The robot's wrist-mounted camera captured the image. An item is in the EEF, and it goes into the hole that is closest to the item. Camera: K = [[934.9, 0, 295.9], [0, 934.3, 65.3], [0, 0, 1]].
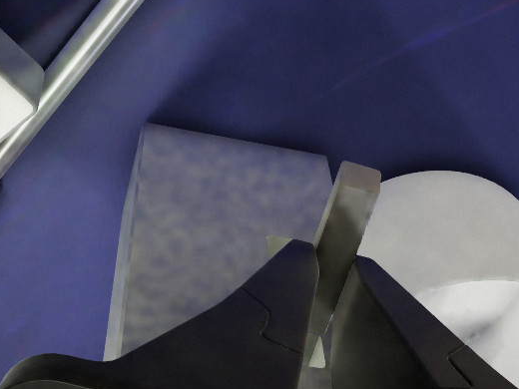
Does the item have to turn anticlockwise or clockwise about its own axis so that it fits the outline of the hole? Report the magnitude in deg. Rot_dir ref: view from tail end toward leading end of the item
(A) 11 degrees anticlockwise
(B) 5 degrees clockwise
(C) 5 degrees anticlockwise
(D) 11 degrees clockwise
A

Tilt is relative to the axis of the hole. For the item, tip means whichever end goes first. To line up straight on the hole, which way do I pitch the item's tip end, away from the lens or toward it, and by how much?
Toward the lens, 4°

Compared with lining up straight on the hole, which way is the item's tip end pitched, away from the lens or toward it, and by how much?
Away from the lens, 4°

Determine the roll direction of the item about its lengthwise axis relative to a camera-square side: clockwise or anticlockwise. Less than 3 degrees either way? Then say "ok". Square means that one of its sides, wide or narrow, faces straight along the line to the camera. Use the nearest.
anticlockwise

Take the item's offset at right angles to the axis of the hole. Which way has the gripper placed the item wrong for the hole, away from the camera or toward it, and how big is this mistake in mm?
Away from the camera, 4.0 mm.

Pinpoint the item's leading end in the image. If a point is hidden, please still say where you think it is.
[308, 317]

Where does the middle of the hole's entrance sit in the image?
[300, 348]

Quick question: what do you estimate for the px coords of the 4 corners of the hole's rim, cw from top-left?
[275, 328], [320, 334], [326, 368], [279, 362]

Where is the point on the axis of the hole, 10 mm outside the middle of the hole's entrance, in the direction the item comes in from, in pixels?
[315, 305]

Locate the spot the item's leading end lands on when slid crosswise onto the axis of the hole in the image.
[306, 332]

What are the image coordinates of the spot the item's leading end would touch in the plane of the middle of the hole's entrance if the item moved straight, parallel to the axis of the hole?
[302, 333]

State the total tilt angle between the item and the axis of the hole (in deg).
4
